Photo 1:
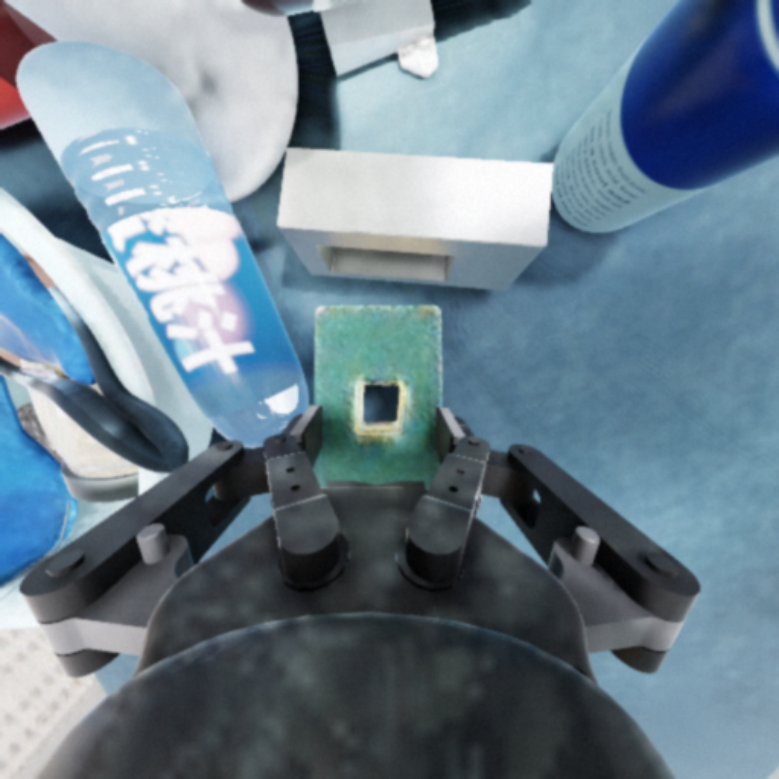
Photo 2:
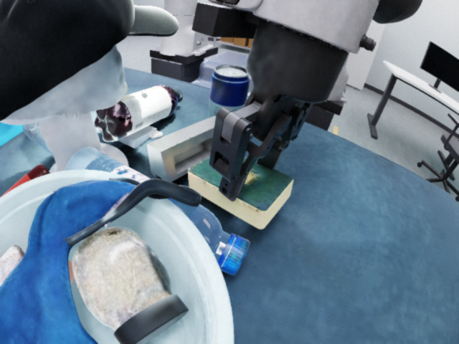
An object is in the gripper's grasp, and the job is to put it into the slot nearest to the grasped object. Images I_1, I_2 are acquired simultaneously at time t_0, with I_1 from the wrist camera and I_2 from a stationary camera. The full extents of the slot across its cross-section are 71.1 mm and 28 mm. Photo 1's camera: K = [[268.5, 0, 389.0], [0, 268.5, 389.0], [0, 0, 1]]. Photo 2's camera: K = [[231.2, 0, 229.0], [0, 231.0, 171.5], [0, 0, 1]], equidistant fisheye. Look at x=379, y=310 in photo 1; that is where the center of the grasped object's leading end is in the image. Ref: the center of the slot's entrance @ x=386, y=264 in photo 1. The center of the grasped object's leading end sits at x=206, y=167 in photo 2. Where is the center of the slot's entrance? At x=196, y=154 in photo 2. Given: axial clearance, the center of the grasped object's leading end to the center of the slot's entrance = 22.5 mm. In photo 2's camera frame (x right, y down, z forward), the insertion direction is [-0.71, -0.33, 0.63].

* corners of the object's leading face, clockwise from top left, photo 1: x=317, y=303, x=439, y=304, x=431, y=315, x=328, y=315
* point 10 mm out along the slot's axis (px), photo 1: x=384, y=282
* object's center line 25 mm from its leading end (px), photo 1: x=379, y=352
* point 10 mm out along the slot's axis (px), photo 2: x=200, y=156
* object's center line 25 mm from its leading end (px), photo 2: x=220, y=174
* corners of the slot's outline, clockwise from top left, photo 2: x=172, y=156, x=214, y=136, x=216, y=153, x=176, y=174
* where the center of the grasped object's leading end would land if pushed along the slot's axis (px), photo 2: x=195, y=162
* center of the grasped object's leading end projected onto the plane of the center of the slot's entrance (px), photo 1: x=383, y=273

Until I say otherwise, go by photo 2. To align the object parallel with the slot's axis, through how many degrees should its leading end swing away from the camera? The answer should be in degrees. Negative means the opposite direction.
+7.6

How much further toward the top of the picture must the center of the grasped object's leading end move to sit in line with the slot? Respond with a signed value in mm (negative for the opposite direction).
+9.0

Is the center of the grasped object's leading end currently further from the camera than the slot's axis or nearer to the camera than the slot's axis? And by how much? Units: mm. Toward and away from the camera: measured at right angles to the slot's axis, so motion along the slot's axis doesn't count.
5.3 mm further

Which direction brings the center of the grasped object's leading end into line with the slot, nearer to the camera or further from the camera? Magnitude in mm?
5.3 mm nearer

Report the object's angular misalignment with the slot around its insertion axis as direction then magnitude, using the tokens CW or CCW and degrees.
CW 3.3

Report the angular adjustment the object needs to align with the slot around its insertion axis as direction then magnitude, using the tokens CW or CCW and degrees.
CCW 3.3

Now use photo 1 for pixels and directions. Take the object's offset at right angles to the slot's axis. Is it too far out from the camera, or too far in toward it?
Too far out from the camera, 10.3 mm.

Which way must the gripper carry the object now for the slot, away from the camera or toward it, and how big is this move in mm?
Toward the camera, 10.3 mm.
